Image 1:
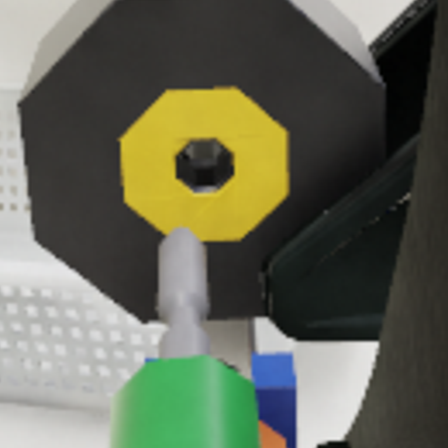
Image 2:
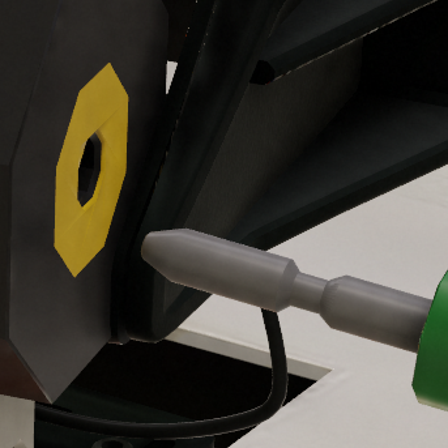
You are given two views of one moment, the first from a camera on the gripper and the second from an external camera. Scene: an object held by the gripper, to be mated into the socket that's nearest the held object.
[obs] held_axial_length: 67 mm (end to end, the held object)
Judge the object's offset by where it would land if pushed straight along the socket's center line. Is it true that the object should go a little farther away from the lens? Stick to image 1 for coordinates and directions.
No
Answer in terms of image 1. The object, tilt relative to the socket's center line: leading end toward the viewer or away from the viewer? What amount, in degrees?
toward, 7°
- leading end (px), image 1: (181, 235)
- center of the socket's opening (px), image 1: (205, 167)
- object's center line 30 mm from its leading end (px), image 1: (185, 389)
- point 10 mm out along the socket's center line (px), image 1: (207, 199)
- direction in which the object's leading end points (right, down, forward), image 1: [-0.03, -0.53, 0.85]
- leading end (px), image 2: (144, 244)
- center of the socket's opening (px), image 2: (90, 169)
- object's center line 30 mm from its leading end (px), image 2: (406, 321)
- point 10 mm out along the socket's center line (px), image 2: (177, 184)
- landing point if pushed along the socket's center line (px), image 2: (78, 233)
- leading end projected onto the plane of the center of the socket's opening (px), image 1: (180, 209)
